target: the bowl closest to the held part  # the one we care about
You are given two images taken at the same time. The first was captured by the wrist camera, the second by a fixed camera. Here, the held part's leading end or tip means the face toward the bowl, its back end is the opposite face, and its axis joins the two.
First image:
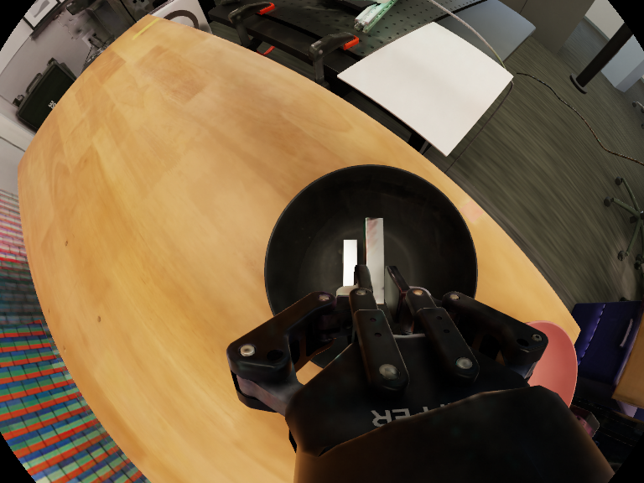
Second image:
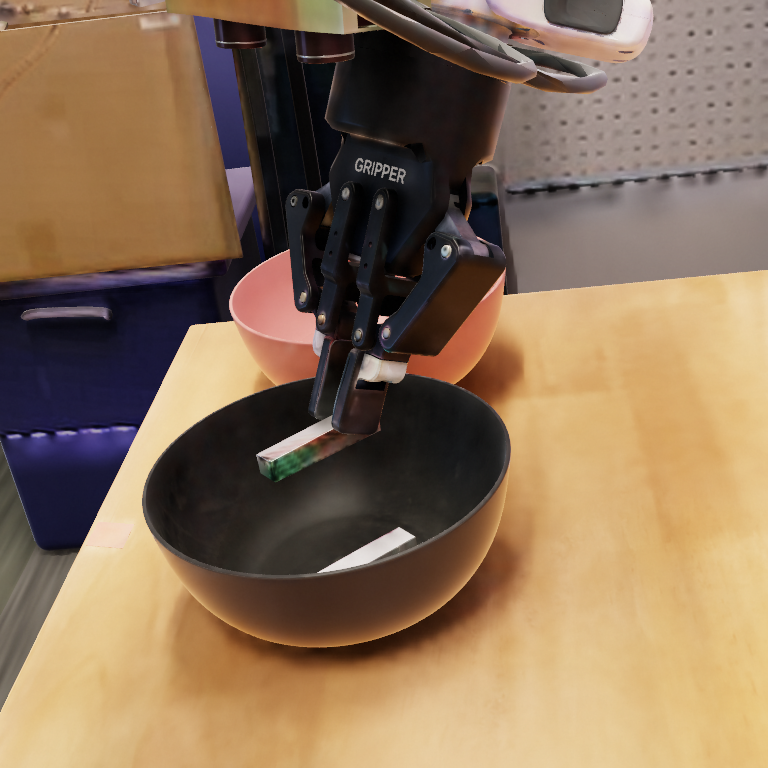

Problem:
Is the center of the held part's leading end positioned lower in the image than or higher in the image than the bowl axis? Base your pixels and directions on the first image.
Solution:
Higher
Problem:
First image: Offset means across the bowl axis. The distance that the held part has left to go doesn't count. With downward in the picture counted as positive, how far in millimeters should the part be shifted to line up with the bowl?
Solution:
+4 mm
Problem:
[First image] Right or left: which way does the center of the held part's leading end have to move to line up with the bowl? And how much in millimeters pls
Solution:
Right, 6 mm
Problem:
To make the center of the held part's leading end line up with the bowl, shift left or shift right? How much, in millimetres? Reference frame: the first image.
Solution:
Right, 6 mm
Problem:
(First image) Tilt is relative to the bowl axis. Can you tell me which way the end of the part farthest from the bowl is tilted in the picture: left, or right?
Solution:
Right
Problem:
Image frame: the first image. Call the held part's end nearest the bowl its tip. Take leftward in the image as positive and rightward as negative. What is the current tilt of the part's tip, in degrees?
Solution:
2°
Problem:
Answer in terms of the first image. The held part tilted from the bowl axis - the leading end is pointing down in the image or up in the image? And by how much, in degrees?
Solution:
Up, 1 deg
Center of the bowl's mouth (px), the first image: (378, 268)
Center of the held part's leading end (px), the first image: (372, 261)
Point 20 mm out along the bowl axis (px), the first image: (383, 266)
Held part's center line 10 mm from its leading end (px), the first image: (374, 260)
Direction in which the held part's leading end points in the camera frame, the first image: [0.02, 0.18, 0.98]
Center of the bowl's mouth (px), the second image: (325, 460)
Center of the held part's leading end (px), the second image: (321, 451)
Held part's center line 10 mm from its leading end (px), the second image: (318, 432)
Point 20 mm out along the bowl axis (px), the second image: (318, 423)
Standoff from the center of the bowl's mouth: 9 mm
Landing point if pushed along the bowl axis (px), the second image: (325, 469)
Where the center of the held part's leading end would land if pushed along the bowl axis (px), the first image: (370, 263)
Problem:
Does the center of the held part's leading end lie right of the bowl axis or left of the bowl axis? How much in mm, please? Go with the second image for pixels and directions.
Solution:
Left, 1 mm
